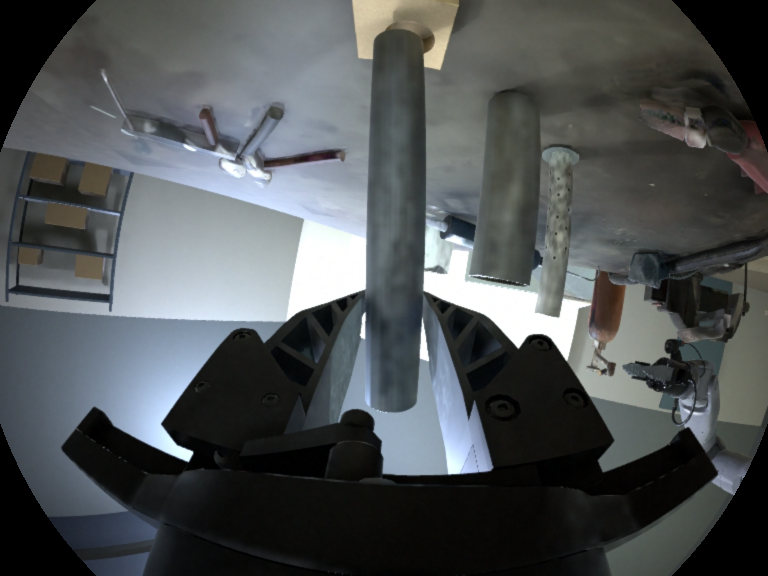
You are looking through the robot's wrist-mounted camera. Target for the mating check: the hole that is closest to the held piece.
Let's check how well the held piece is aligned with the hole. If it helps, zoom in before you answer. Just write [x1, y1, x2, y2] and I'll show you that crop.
[290, 0, 530, 240]
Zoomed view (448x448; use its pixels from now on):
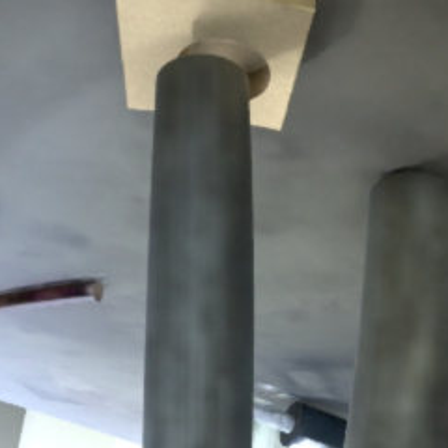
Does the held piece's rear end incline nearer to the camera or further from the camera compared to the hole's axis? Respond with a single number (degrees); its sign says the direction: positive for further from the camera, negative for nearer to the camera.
5.2
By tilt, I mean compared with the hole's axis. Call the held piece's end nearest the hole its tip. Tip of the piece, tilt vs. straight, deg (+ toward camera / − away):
5.2°
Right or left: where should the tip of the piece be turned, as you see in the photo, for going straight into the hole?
right
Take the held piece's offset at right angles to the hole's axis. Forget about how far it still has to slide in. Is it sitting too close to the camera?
Yes
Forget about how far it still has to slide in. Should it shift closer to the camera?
No
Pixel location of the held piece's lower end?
(202, 81)
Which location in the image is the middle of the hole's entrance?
(222, 72)
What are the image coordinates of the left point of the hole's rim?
(175, 62)
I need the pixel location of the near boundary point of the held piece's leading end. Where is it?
(209, 53)
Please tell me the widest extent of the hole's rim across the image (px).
96
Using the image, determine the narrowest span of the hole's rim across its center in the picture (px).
64
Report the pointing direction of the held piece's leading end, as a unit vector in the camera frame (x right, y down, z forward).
[0.02, -0.99, -0.14]
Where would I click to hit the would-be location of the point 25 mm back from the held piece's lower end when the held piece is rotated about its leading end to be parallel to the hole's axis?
(184, 150)
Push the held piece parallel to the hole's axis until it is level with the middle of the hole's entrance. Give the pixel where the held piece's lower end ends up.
(209, 55)
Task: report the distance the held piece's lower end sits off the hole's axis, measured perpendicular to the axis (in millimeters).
6.7
